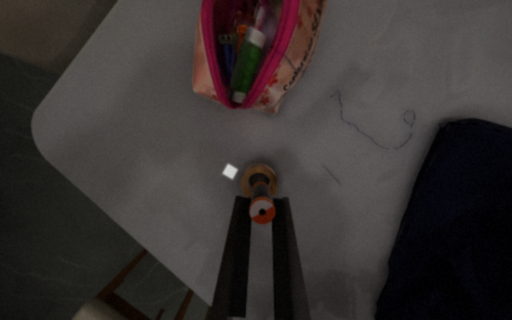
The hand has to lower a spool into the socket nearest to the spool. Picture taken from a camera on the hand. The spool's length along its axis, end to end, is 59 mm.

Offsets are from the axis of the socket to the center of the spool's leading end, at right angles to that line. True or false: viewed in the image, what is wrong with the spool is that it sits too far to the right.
True
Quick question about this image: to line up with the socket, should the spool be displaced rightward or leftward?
It should be displaced leftward.
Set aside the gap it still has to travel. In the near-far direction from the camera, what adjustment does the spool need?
Move it farther from the camera.
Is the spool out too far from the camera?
No
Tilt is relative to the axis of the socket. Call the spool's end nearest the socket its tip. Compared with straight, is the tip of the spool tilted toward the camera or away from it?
The tip is tilted 5.7° away from the camera.
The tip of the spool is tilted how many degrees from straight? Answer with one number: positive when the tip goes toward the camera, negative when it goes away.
-5.7°
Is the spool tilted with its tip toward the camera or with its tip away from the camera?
It's tilted 5.7° with its tip away from the camera.
